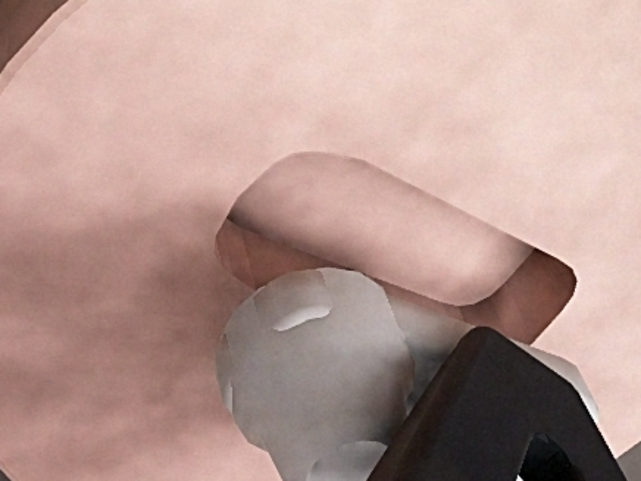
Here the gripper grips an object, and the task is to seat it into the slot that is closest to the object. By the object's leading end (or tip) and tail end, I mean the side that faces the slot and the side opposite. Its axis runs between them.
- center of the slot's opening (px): (403, 266)
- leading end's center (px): (402, 360)
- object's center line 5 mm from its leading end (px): (416, 394)
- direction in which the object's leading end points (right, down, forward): [-0.27, -0.51, 0.81]
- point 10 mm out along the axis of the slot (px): (426, 326)
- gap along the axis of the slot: 14 mm
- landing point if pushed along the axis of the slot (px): (372, 275)
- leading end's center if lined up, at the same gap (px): (436, 351)

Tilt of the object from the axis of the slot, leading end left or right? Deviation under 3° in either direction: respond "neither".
neither

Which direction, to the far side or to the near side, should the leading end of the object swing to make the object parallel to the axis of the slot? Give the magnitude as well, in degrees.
2° to the far side

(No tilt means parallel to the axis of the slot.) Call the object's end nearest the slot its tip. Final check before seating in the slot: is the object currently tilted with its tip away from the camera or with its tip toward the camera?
It is tilted with its tip 2° toward the camera.
